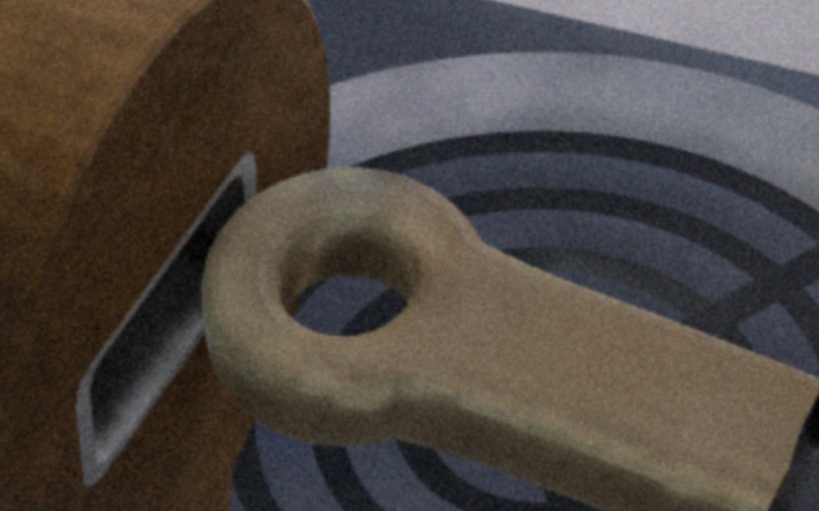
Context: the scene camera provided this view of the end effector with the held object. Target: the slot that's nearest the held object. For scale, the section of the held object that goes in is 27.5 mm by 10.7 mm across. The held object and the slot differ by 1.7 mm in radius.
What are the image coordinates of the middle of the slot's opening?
[170, 318]
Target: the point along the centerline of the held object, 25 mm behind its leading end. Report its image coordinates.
[451, 348]
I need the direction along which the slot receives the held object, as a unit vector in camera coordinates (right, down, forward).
[-0.86, -0.33, 0.39]
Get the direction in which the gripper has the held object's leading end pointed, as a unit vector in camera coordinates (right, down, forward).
[-0.86, -0.37, 0.34]
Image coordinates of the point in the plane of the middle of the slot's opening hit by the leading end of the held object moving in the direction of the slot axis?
[212, 252]
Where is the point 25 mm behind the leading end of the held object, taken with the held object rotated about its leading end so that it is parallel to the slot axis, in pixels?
[452, 336]
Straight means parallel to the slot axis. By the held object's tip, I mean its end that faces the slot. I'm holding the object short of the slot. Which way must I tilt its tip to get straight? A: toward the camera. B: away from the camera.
B
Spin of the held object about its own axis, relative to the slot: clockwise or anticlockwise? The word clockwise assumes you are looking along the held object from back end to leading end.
anticlockwise
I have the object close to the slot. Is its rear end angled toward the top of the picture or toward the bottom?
Bottom
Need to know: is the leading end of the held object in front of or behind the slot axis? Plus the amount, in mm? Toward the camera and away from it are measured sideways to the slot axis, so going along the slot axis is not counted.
4.7 mm behind
